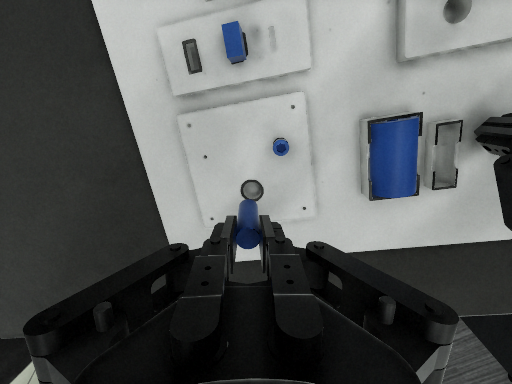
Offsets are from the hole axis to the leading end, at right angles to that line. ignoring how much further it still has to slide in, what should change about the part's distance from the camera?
make it closer
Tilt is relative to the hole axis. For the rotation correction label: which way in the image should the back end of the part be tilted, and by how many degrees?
Left, 7°
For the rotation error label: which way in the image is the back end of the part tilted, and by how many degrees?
Right, 7°
